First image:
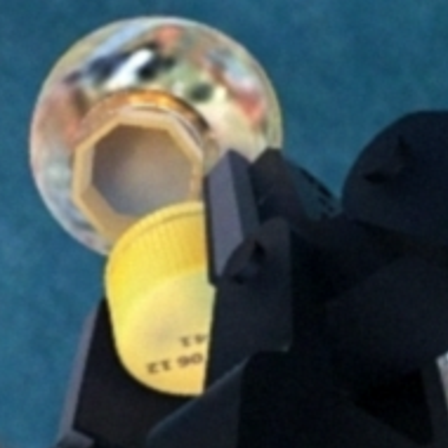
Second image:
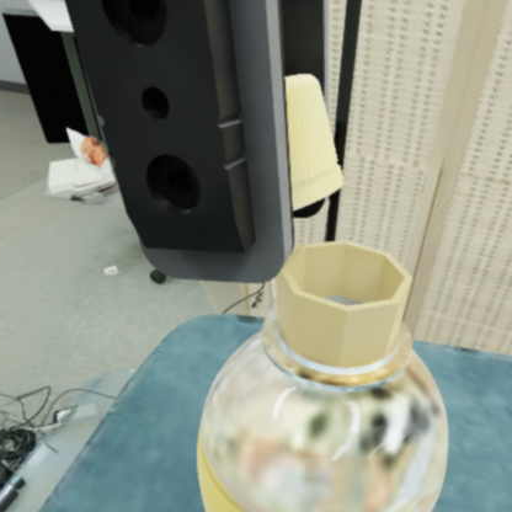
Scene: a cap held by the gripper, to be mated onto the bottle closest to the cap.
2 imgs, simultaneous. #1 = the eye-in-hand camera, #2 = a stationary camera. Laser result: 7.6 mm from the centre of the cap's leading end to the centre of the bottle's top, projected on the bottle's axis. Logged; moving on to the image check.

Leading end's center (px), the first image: (190, 272)
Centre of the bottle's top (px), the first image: (136, 181)
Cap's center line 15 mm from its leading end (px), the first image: (208, 331)
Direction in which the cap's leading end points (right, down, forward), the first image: [-0.22, -0.65, 0.73]
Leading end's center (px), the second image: (263, 205)
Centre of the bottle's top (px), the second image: (346, 271)
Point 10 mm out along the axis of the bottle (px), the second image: (353, 219)
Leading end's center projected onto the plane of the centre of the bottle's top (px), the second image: (264, 243)
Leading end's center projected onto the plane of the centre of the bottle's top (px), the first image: (191, 258)
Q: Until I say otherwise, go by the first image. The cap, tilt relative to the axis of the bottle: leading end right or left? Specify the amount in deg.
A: Left, 16°
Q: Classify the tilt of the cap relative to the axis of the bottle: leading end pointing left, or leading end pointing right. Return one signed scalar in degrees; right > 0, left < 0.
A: -16
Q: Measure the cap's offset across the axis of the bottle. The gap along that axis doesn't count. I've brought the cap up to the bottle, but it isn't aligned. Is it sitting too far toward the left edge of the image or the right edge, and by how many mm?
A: The right edge, 13.2 mm
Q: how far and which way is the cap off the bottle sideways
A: 13.2 mm right
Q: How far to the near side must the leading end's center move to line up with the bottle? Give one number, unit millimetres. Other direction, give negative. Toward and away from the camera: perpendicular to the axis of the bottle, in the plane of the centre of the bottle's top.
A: 12.5
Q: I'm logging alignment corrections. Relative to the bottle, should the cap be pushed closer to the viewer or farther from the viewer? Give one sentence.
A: It should be pushed closer to the viewer.
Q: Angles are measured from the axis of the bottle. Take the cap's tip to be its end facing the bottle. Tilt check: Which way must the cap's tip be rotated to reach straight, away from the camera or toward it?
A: The tip must be rotated 16° away from the camera.
